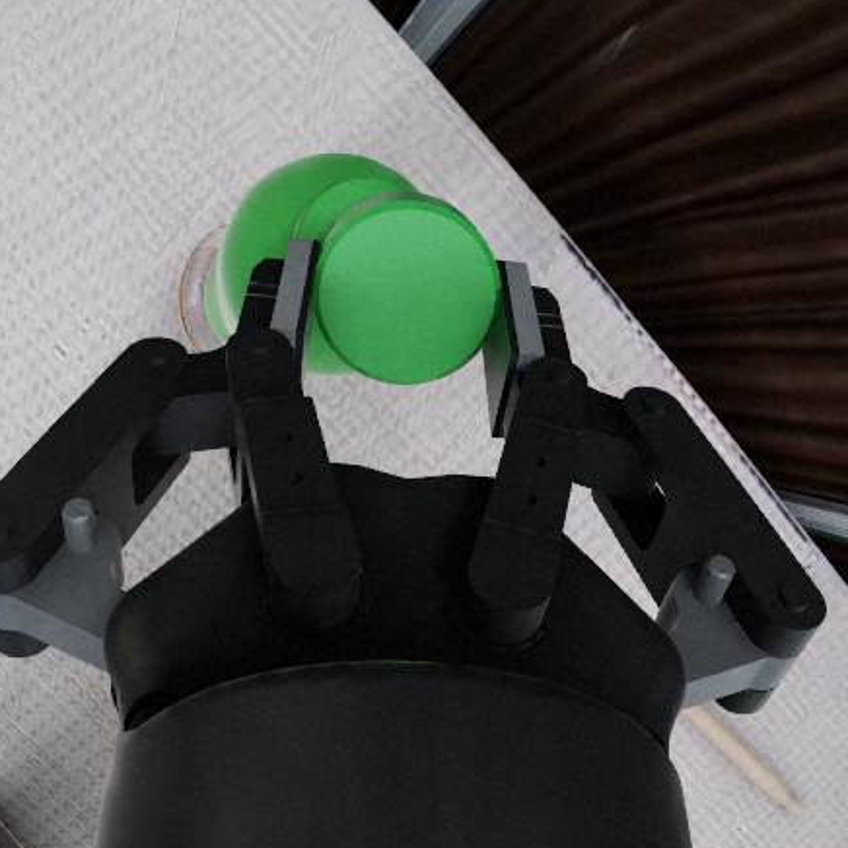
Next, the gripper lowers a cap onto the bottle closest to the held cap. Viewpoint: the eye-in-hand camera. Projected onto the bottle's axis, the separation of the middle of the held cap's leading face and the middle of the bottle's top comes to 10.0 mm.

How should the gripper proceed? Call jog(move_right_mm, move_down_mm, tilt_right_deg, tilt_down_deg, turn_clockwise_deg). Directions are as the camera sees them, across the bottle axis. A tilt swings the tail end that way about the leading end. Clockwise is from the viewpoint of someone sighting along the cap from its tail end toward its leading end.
jog(-6.2, -8.3, 11, -16, 0)
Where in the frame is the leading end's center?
[404, 279]
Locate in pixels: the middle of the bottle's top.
[369, 246]
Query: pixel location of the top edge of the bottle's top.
[369, 176]
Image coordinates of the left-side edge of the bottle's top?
[298, 245]
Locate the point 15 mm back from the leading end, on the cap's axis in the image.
[407, 293]
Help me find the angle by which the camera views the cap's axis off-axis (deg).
12°
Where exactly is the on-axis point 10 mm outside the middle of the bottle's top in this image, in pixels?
[377, 242]
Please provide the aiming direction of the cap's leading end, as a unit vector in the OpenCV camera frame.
[-0.02, -0.28, 0.96]
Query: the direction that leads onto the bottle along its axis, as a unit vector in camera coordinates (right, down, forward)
[-0.21, -0.01, 0.98]
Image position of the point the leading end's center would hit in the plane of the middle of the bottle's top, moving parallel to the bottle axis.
[394, 281]
